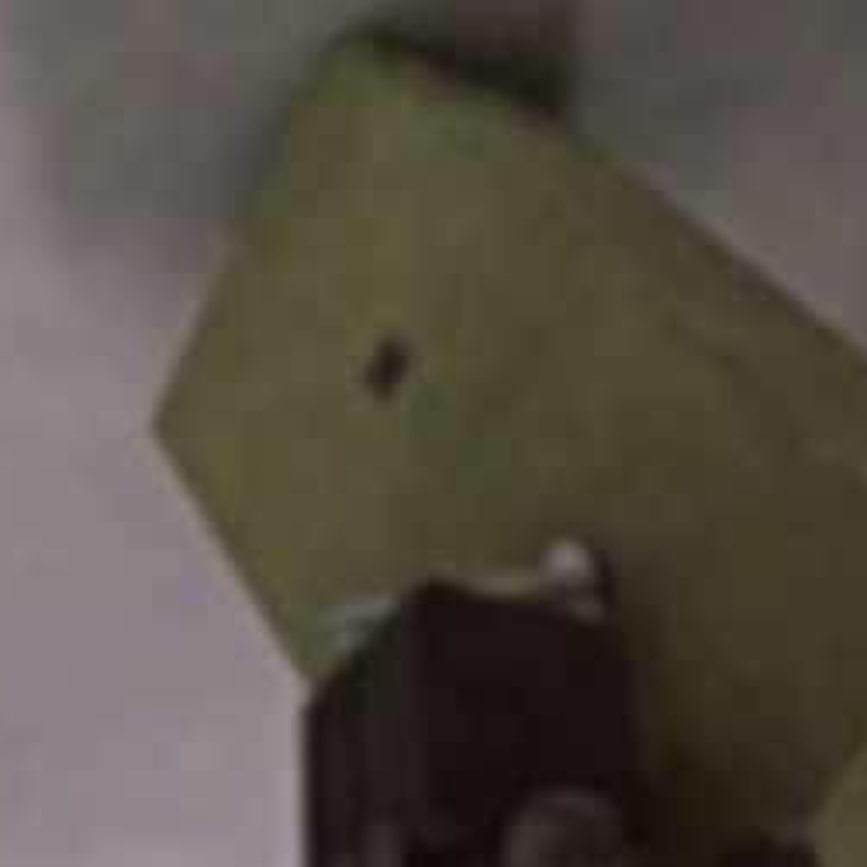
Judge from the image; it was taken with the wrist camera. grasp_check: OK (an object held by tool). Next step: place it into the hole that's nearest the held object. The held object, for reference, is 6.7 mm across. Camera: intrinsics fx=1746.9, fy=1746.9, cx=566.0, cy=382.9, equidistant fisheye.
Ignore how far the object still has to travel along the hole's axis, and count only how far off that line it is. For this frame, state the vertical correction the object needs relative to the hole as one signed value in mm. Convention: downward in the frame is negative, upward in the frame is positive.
-0.7 mm

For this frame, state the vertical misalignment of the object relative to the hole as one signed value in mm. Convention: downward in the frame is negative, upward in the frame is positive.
+0.7 mm

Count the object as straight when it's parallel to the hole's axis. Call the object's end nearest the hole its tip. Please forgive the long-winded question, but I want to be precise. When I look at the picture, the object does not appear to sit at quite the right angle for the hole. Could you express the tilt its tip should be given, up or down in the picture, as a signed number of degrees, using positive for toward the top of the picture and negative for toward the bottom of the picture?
-16°

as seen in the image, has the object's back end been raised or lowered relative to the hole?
it's been lowered.

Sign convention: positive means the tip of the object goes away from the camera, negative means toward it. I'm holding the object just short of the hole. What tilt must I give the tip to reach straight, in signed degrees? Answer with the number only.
-4

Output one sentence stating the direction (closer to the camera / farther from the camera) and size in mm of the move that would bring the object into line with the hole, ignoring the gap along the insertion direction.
Move it 2.3 mm farther from the camera.
